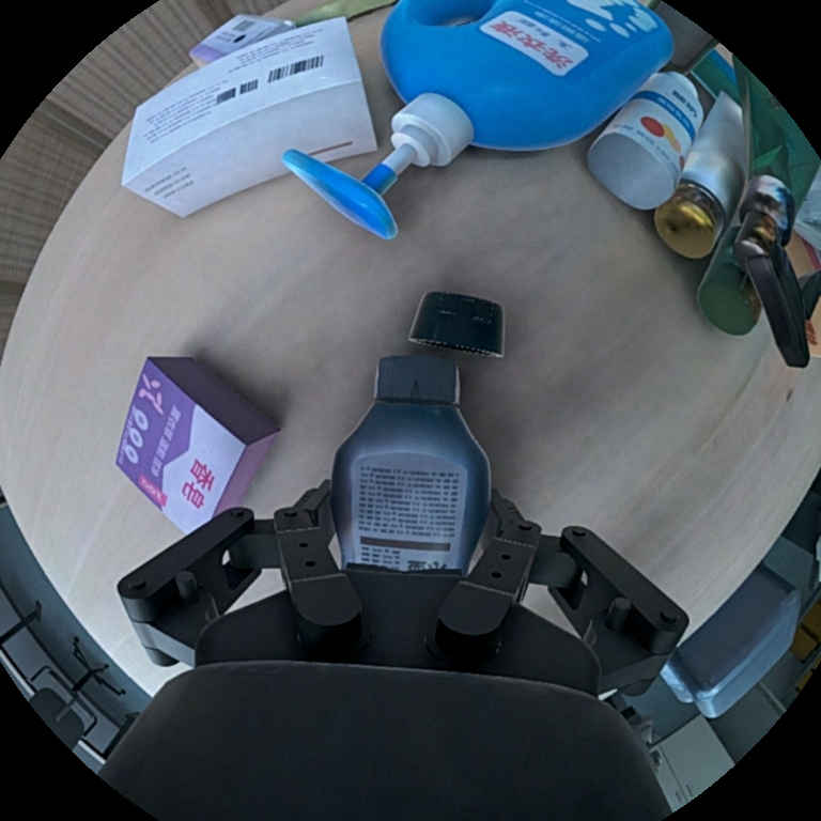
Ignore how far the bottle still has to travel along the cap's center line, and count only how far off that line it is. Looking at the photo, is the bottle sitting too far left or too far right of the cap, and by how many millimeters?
Too far left, 14 mm
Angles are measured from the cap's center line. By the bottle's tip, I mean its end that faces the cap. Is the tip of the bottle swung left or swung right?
It's swung left.
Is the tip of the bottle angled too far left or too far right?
Too far left
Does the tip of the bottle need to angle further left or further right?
Further right
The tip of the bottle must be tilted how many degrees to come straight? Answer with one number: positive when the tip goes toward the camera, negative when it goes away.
+11.8°
